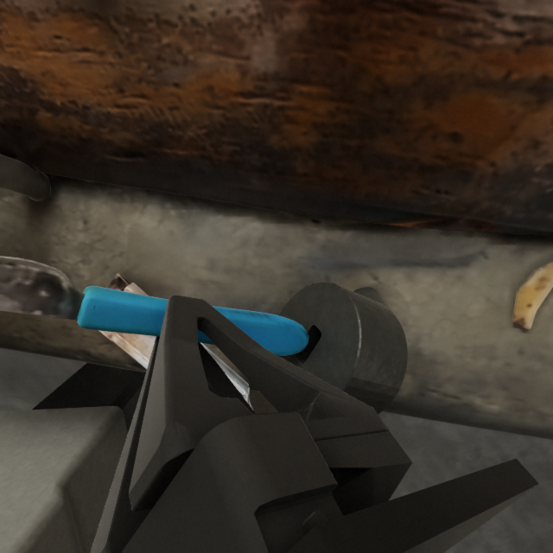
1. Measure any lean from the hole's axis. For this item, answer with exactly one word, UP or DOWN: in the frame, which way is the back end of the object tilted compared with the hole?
DOWN
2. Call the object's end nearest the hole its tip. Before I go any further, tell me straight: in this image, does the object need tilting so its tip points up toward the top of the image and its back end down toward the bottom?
No
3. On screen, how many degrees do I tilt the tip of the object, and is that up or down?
6°, down
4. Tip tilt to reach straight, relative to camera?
2° toward the camera.
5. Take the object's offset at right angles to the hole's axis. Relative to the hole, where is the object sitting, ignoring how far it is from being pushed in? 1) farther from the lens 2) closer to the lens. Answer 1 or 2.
1
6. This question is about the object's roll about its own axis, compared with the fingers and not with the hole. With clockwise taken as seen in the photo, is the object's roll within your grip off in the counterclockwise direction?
Yes
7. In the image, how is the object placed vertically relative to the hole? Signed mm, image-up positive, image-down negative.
+1.4 mm
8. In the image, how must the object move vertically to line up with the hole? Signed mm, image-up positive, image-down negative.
-1.4 mm
